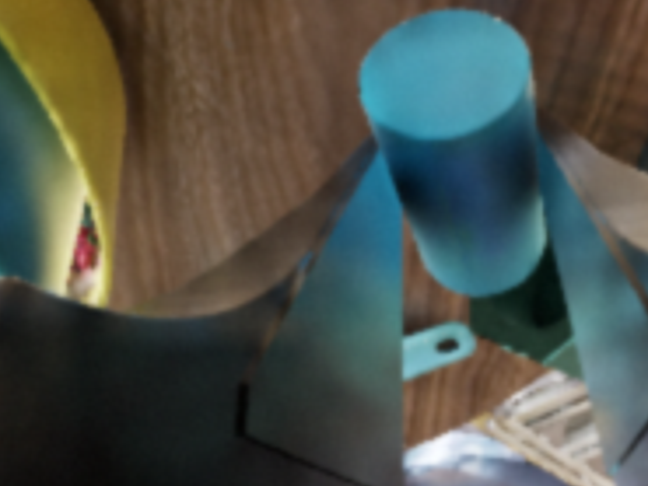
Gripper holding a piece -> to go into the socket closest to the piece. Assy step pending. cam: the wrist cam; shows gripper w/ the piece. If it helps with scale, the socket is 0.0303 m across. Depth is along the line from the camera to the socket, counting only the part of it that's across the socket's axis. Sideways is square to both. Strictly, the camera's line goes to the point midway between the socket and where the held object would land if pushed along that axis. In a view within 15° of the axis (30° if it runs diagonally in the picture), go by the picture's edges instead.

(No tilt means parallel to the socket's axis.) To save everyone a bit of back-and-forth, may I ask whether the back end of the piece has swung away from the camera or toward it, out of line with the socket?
Toward
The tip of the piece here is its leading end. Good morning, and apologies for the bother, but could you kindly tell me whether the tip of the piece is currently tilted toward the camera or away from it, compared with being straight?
Away
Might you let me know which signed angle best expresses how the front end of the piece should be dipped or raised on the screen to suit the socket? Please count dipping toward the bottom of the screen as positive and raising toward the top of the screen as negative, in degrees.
-20°
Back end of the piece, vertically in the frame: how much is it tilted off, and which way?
20°, up
